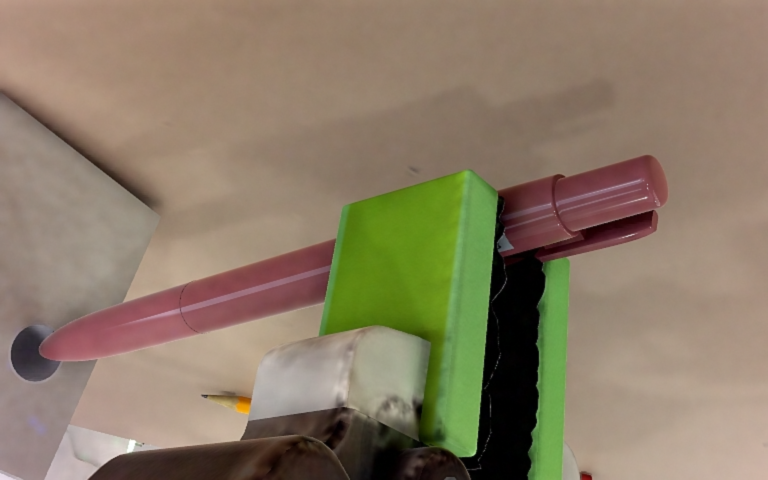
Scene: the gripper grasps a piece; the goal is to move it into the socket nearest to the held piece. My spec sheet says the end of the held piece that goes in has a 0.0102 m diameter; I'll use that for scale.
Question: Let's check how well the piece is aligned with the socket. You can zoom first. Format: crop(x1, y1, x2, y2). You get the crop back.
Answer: crop(0, 280, 170, 450)
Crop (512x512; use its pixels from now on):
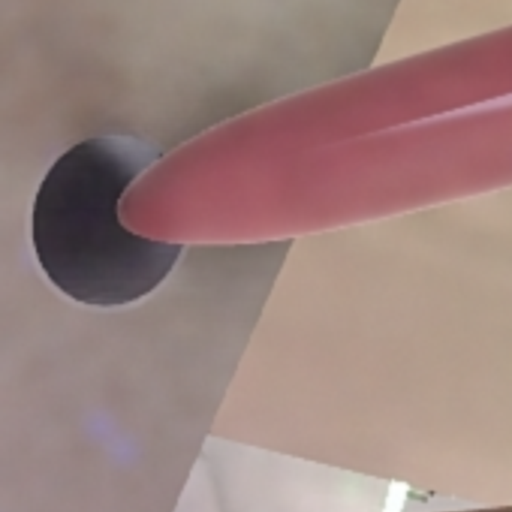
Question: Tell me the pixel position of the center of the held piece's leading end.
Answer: [135, 211]
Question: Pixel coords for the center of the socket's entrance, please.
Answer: [111, 220]
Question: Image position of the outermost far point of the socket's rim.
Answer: [187, 218]
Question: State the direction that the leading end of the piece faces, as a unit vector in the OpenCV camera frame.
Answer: [-0.78, 0.23, 0.59]
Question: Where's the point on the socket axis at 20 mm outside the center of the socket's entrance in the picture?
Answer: [275, 216]
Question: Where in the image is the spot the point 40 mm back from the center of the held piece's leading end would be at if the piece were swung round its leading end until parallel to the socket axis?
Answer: [486, 202]
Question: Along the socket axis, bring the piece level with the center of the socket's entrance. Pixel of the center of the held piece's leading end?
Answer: [128, 211]
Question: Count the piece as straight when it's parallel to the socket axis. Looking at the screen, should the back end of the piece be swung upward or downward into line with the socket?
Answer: downward
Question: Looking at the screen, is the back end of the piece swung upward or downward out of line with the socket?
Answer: upward
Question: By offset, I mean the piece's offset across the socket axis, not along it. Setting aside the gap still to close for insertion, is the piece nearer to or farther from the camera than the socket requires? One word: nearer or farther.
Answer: farther
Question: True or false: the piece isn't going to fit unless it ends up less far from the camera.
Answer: True
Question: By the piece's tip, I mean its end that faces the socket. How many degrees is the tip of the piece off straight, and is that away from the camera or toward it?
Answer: 3°, away from the camera
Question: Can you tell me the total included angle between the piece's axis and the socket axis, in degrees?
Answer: 8°
